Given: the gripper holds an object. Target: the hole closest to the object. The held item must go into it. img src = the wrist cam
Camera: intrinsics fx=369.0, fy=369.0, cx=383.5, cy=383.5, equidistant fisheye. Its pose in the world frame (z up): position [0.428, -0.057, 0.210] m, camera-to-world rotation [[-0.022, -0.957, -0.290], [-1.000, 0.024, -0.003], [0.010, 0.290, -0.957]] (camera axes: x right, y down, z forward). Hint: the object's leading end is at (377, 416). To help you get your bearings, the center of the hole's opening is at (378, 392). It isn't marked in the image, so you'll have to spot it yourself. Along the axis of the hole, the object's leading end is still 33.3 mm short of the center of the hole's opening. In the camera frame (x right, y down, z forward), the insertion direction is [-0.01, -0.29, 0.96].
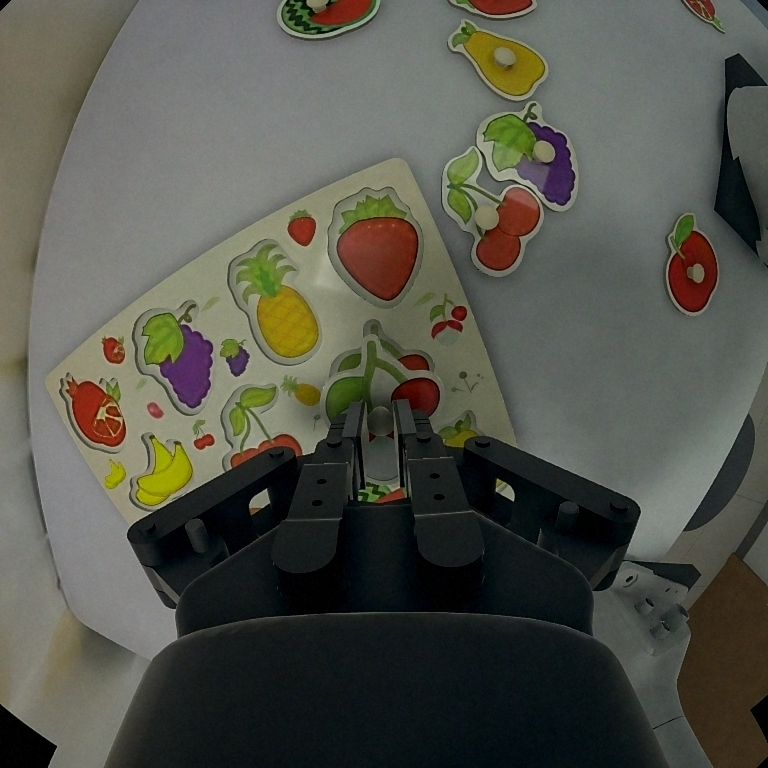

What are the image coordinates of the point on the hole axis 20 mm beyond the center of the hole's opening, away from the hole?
(378, 405)

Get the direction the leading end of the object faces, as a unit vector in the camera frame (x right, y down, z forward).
[-0.02, -0.40, 0.92]

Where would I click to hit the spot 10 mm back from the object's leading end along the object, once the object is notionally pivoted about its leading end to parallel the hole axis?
(377, 424)

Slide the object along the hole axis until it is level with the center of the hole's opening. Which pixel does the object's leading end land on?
(377, 393)

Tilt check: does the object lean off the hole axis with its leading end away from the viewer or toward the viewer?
Toward

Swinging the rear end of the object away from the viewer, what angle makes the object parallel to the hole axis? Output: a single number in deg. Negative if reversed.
-7

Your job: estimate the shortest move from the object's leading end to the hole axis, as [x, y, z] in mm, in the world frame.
[0.7, -0.3, 0.0]

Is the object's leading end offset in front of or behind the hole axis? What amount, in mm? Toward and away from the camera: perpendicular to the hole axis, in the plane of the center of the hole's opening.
Behind, 0.7 mm
